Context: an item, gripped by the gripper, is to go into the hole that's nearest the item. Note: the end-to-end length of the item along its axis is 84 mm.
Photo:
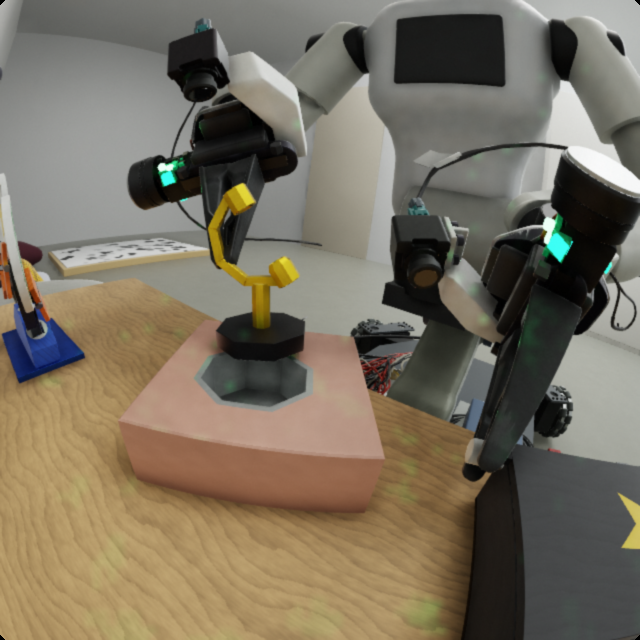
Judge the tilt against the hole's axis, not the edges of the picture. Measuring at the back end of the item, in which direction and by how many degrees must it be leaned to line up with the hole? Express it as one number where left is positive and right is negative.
-5°
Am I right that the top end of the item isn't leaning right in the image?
Yes
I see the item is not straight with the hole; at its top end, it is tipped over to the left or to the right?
It is tipped to the left.
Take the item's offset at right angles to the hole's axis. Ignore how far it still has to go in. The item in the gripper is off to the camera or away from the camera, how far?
Away from the camera, 31 mm.
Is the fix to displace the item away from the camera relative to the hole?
No
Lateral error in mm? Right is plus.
3 mm
